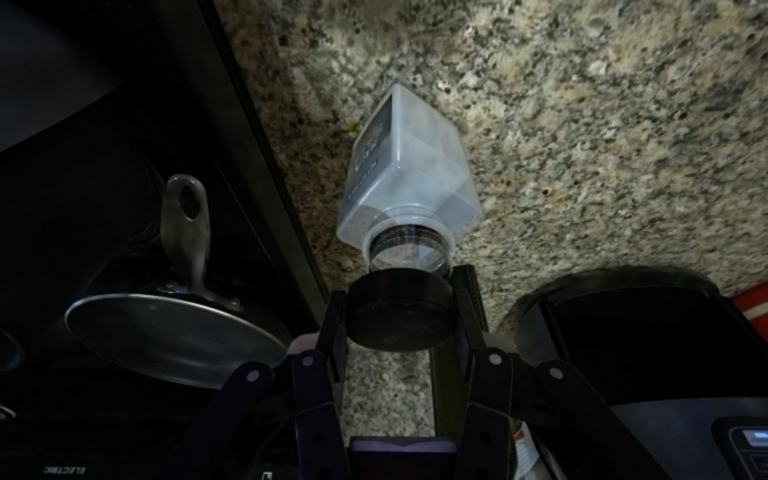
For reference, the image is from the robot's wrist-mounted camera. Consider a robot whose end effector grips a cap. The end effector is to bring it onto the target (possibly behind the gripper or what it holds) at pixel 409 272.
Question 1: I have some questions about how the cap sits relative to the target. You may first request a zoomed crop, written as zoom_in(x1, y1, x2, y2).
zoom_in(310, 190, 480, 360)
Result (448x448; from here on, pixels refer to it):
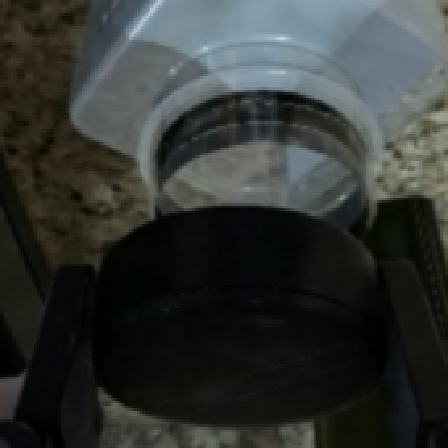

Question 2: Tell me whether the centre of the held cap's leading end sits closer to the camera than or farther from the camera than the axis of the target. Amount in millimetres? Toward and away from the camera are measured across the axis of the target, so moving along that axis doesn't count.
1.1 mm closer

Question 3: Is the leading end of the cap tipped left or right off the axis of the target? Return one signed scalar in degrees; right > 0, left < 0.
-1

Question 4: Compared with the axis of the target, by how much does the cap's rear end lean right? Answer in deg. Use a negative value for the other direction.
1

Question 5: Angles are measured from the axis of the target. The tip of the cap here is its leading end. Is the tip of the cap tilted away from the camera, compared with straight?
No

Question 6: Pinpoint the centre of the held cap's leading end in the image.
(236, 283)

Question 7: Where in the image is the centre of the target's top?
(261, 216)

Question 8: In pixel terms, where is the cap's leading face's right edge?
(375, 280)

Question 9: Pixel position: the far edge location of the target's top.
(261, 280)

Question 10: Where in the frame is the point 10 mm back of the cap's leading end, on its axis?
(237, 329)

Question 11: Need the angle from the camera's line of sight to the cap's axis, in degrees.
60

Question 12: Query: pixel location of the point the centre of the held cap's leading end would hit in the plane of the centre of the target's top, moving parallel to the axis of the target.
(235, 213)
